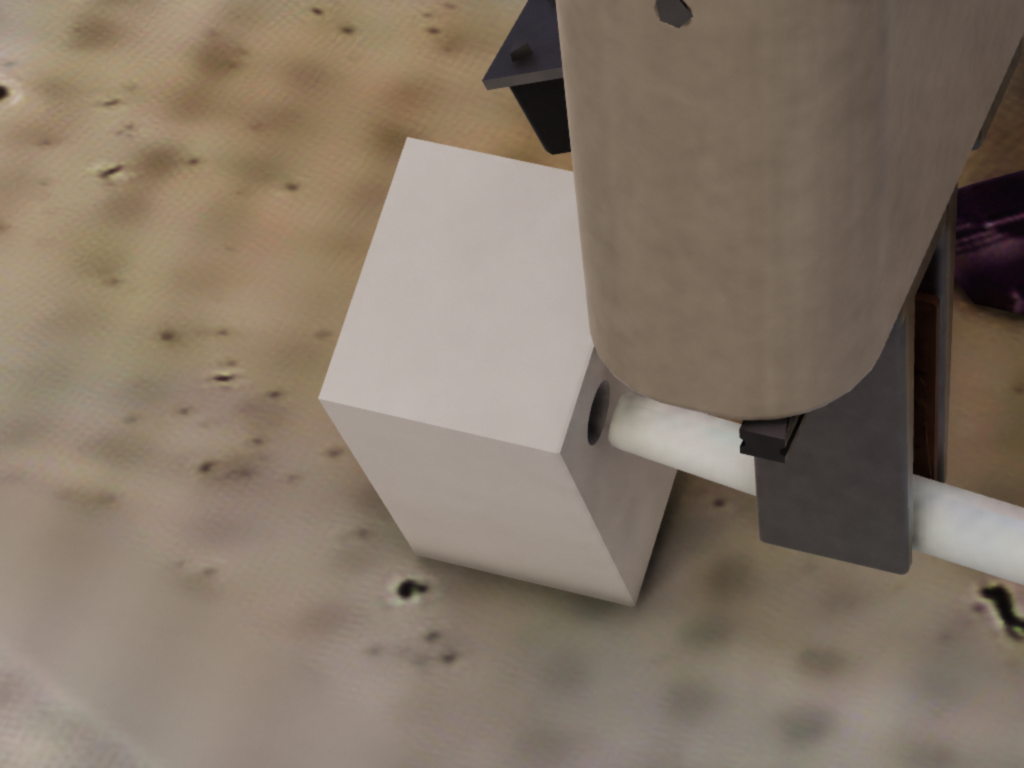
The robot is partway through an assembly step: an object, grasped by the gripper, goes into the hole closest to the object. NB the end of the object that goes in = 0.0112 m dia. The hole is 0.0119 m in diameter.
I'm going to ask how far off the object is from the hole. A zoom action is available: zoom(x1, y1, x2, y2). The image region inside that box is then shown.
zoom(560, 280, 810, 530)
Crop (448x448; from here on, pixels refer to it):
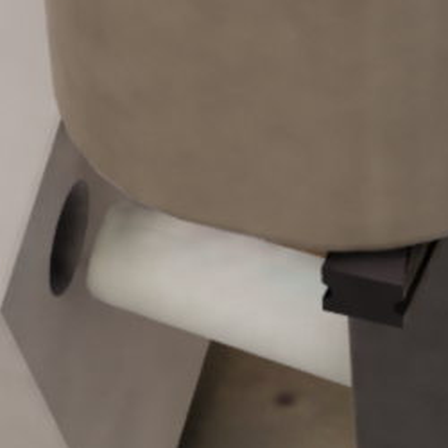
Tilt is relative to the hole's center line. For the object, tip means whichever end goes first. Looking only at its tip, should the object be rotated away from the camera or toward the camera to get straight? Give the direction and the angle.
Away from the camera, 5°
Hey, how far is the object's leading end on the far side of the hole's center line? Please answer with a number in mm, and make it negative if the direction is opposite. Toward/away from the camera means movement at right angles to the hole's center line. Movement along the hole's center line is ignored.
1.5
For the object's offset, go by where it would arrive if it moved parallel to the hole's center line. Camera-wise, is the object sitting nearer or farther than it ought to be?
farther
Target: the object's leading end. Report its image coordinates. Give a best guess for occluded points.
[98, 246]
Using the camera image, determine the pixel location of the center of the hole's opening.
[69, 237]
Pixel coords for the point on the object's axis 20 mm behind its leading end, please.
[291, 306]
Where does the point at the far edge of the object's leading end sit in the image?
[106, 248]
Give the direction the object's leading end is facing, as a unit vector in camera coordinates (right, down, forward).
[-0.94, -0.29, 0.19]
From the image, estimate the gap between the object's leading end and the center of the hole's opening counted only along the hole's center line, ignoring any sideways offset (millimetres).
2.7 mm
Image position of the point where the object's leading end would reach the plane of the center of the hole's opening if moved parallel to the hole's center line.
[72, 240]
